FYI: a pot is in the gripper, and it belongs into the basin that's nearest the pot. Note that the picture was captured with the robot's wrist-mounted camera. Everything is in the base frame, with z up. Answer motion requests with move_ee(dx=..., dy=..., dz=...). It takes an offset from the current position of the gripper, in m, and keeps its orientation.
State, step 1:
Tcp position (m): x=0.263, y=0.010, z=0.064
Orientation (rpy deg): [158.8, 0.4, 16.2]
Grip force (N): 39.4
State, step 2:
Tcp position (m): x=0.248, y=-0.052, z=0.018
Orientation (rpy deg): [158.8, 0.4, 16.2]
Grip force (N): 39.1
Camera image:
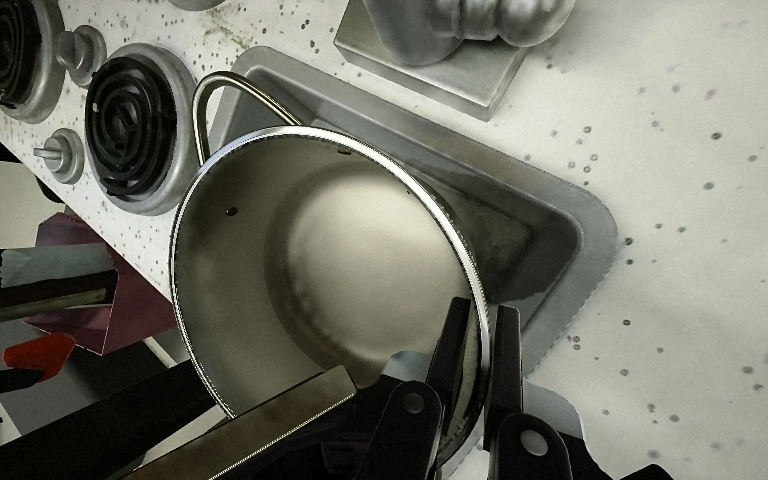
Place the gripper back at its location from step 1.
move_ee(dx=0.015, dy=0.062, dz=0.046)
